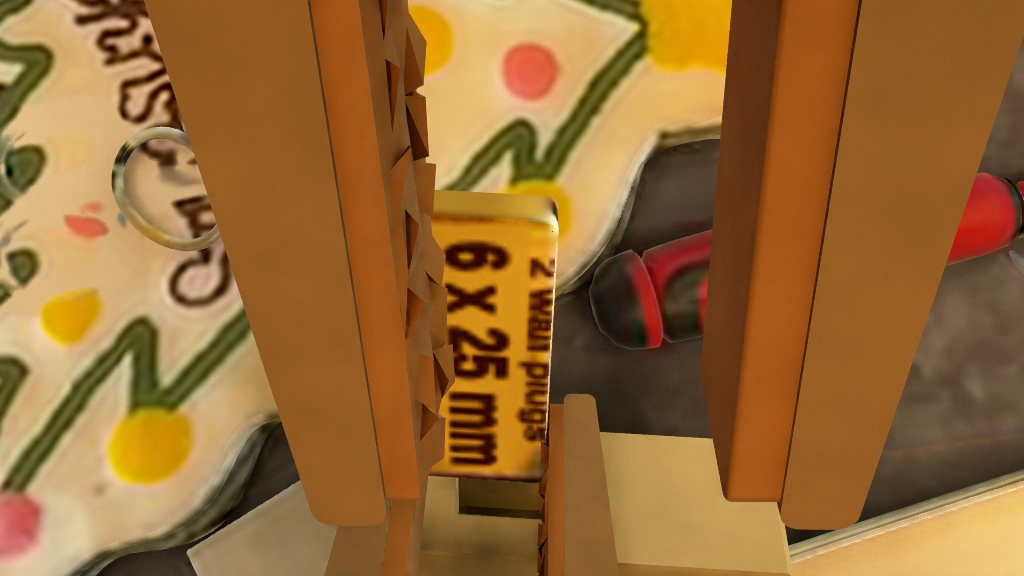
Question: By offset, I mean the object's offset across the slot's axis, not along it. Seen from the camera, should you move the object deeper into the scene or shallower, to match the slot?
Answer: Deeper
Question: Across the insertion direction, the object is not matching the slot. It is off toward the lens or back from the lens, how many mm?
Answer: Toward the lens, 2 mm.
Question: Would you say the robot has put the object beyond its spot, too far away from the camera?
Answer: No
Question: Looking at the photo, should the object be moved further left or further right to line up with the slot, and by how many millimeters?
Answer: Further right, 5 mm
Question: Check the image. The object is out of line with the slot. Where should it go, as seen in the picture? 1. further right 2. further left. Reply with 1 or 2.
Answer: 1
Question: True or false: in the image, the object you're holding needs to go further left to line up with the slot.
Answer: False
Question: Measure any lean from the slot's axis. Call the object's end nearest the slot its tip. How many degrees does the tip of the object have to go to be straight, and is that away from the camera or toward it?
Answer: 13°, away from the camera
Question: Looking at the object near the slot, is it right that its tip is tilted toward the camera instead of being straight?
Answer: Yes
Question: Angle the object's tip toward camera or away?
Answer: away
